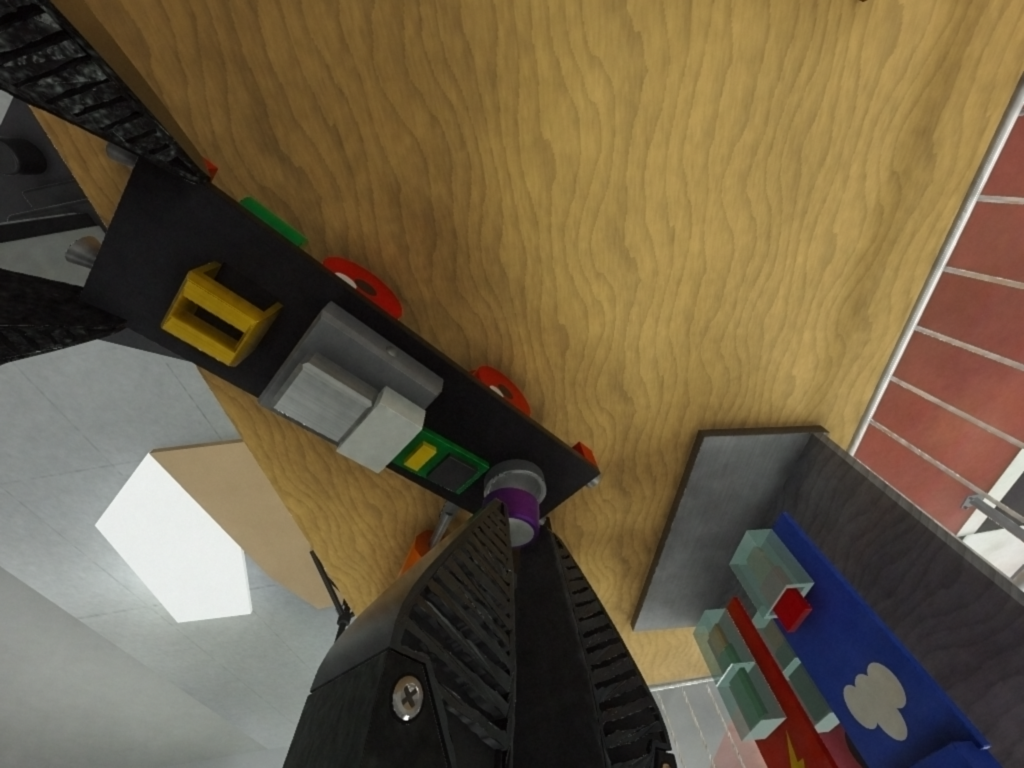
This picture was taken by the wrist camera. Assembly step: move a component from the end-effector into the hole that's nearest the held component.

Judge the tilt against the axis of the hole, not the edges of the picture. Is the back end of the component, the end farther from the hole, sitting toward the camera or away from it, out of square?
Away from it
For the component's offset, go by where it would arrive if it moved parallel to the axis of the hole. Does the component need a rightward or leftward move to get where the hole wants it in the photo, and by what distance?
Rightward, 2.0 mm
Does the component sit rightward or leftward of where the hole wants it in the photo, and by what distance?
Leftward, 2.0 mm
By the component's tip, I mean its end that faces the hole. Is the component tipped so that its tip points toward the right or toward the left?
Its tip points toward the right.
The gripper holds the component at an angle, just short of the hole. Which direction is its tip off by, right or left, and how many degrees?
Right, 8 degrees
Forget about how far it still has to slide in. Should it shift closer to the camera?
No
